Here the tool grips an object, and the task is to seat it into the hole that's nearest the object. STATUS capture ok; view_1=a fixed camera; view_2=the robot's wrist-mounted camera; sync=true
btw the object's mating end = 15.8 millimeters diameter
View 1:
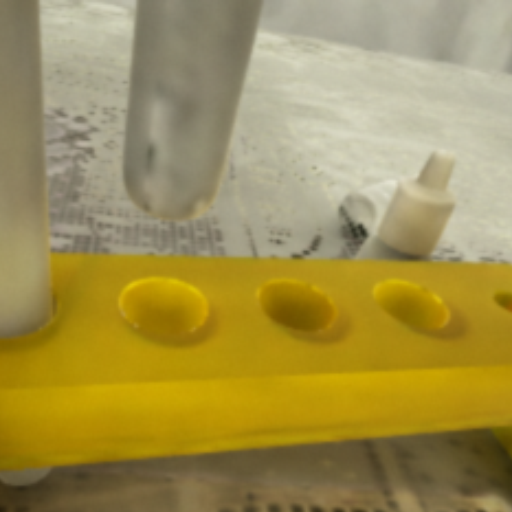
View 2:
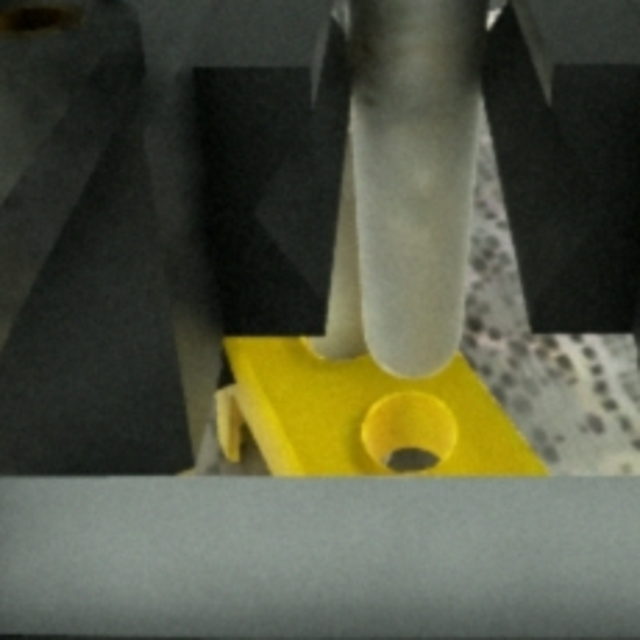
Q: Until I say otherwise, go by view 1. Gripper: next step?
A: Move the object 2 mm to the right and 1 mm nearer to the camera. Then slide it straight in.
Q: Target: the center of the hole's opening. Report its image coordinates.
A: (164, 304)
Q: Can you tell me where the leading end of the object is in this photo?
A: (167, 205)
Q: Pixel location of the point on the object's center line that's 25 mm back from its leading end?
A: (193, 41)
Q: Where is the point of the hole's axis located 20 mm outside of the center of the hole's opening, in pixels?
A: (177, 209)
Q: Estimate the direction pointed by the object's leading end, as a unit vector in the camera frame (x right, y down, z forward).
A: [-0.21, 0.76, 0.61]
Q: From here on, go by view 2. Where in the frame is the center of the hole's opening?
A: (409, 430)
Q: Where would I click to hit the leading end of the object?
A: (412, 351)
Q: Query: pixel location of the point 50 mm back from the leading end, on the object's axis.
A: (415, 111)
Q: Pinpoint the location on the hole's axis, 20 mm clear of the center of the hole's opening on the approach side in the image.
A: (408, 359)
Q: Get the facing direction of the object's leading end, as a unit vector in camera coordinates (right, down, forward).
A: [0.00, 0.74, 0.67]
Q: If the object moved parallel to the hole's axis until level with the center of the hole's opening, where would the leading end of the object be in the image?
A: (413, 420)
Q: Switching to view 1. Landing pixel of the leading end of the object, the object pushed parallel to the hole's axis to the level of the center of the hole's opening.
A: (155, 298)
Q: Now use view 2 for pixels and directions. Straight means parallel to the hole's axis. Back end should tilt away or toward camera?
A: away
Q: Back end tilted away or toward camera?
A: toward
